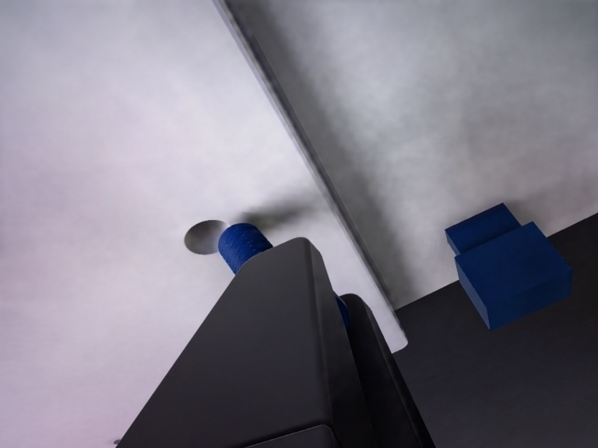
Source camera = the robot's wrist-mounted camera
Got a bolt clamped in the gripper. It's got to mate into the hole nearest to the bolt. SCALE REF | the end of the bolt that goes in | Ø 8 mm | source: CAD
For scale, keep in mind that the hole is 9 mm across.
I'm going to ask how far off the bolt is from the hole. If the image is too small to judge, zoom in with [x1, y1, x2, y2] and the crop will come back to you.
[150, 150, 310, 310]
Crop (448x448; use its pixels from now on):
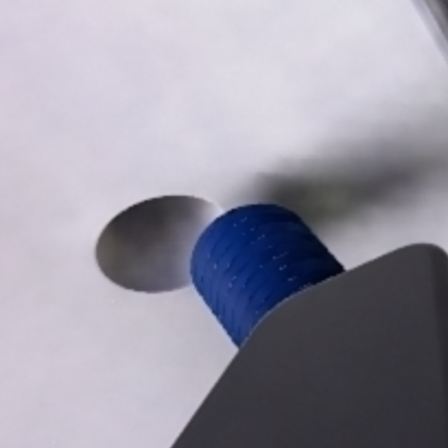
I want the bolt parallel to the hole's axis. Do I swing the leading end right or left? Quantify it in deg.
right, 12°
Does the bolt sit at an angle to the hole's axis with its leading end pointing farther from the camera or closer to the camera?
farther
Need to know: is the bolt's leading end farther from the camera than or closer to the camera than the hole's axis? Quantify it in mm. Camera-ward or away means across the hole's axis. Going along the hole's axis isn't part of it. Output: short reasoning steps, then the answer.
Leading end at (248, 254), hole at (166, 246)
Gap along the axis ≈ 3.7 mm
Pushed straight in, it lands at (237, 215)
Its miss has a component of 12.5 px closer to the camera
Scale that way ≈ 10.35 px/mm
Offset = 12.5 / 10.35 = 1.2 mm
=> closer, 1.2 mm
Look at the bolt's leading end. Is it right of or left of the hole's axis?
right
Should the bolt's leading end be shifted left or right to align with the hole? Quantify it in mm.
left, 5.1 mm
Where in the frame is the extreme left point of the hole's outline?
(99, 263)
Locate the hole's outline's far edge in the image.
(178, 289)
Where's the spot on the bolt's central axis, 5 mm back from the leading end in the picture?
(277, 291)
